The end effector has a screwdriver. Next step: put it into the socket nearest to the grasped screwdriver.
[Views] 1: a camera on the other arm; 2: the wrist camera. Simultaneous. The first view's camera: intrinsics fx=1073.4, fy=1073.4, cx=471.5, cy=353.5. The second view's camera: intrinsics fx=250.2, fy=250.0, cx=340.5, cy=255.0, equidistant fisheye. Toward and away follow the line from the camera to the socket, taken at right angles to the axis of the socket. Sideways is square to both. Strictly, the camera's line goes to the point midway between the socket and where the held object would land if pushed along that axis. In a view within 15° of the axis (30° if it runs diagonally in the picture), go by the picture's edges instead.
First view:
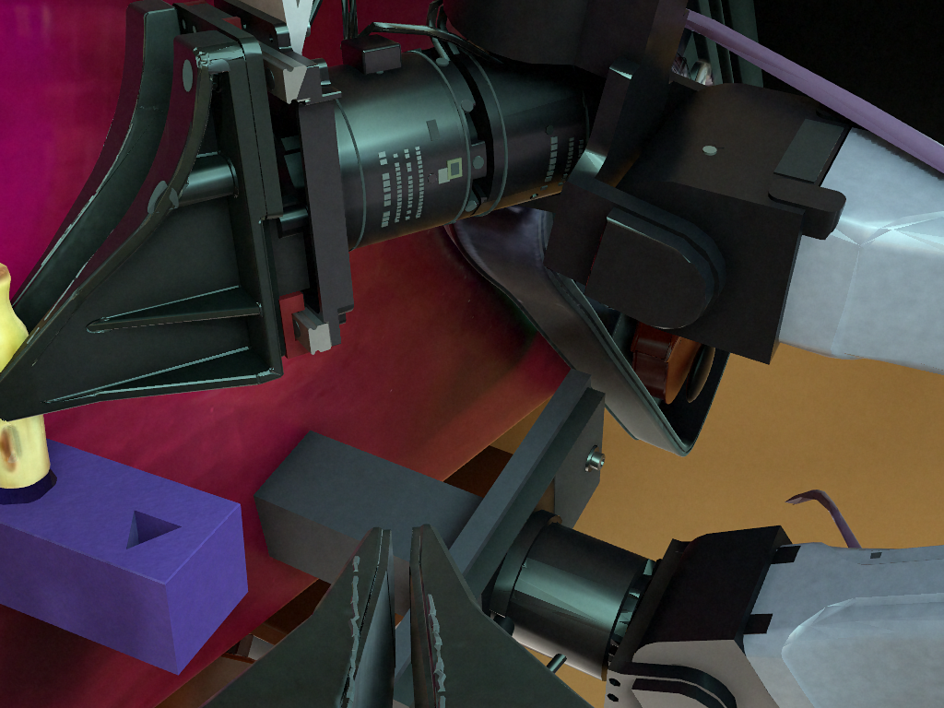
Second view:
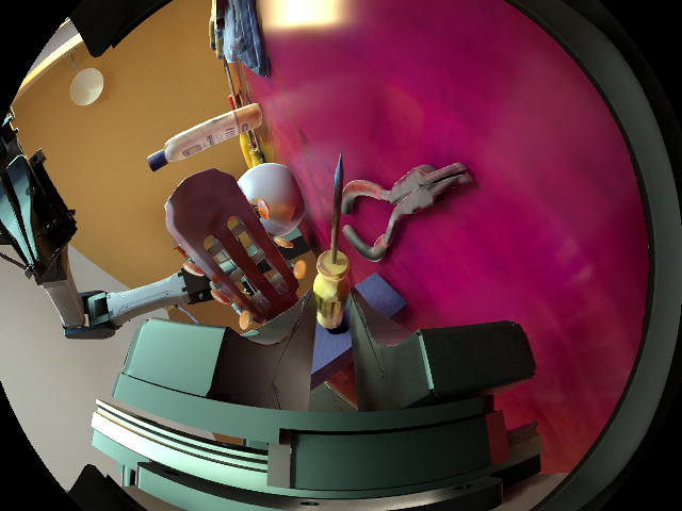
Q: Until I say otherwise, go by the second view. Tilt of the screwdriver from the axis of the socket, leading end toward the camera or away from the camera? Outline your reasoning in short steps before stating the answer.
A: If it were straight, the screwdriver would be seen about 26° from end-on
It's seen about 23° from end-on
Its back end leans 26 - 23 = 3° toward the camera, so its leading end points away from the camera
=> away
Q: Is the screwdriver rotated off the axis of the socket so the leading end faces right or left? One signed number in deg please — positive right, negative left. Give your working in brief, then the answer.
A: Leading end at (329, 317)
50 mm back along its center line: (332, 280)
If it were straight, that would be at (319, 278)
The difference has a component of 12.2 px right
At about 1.9 px/mm, that's 12.2 / 1.9 = 6.4 mm
Its back end leans asin(6.4 / 50) = 7° that way, so its leading end points left
=> -7
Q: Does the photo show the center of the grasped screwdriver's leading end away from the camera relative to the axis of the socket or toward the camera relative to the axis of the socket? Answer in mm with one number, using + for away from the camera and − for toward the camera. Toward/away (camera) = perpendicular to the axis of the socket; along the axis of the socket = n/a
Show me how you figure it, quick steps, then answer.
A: The second view: leading end at (329, 317), socket at (337, 321)
The first view: leading end at (20, 475), socket at (21, 483)
Let g be the gap along the axis, d the offset away from the second view's camera, and s the offset to the right in the second view
s ≈ -4.6 mm
In the second view it looks 3.7 mm out along the axis: 0.41 g + 0.91 d + 0.03 s = 3.7
In the first view it looks 2.4 mm out along the axis: 0.79 g - 0.19 d + 0.58 s = 2.4
Solving: g = 6.7 mm, d = 1.2 mm
=> 1.2
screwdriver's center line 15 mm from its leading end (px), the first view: (11, 432)
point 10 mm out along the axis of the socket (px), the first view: (15, 458)
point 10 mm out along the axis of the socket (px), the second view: (336, 315)
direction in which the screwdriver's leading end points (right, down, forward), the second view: [-0.06, 0.61, 0.79]
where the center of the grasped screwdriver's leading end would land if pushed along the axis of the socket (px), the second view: (330, 321)
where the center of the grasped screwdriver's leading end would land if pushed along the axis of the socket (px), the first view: (24, 492)
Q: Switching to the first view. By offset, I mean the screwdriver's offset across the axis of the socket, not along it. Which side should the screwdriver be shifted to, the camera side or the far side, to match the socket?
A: The far side, 4.7 mm.
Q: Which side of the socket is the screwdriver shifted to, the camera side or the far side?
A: The camera side, 4.7 mm.
